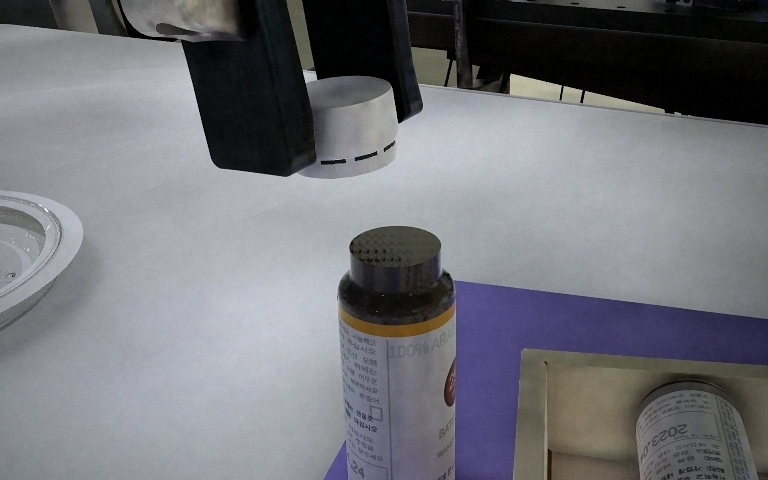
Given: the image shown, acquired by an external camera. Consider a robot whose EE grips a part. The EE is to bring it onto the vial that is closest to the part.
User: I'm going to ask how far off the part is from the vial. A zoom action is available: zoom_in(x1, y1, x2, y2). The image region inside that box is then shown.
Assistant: zoom_in(210, 0, 540, 330)
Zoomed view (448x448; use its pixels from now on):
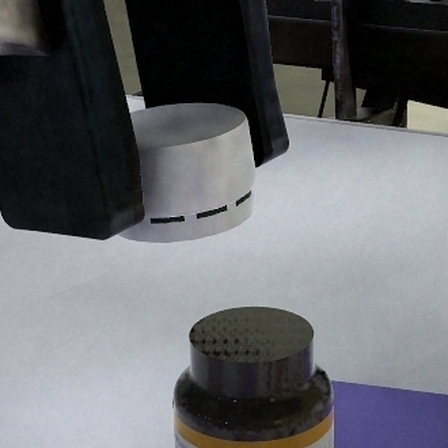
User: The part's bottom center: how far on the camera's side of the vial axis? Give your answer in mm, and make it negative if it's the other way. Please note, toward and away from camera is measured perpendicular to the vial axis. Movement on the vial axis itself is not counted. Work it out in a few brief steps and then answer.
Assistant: Bottom at [182, 215], vial at [251, 333]
Gap along the axis ≈ 17.3 mm
Pushed straight on, it lands at [189, 325]
Its miss has a component of 10.4 px away from the camera
Scale that way ≈ 3.01 px/mm
Offset = 10.4 / 3.01 = 3.5 mm
=> -3.5
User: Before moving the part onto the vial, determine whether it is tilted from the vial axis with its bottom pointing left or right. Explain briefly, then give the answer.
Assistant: Bottom at [182, 215]
10 mm back along its center line: [173, 148]
If it were straight, that would be at [178, 147]
The difference has a component of 5.3 px left
At about 7.25 px/mm, that's 5.3 / 7.25 = 0.7 mm
Its top leans asin(0.7 / 10) = 4° that way, so its bottom points right
=> Right
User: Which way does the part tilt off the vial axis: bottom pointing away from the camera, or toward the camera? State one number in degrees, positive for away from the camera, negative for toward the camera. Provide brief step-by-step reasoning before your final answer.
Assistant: Bottom at [182, 215]
10 mm back along its center line: [173, 148]
If it were straight, that would be at [178, 147]
The difference has a component of 0.3 px away from the camera
At about 2.19 px/mm, that's 0.3 / 2.19 = 0.1 mm
Its top leans asin(0.1 / 10) = 1° that way, so its bottom points toward the camera
=> -1
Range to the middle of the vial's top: 17.0 cm
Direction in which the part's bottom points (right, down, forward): [0.11, 0.90, 0.43]
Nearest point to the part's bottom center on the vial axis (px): [247, 221]
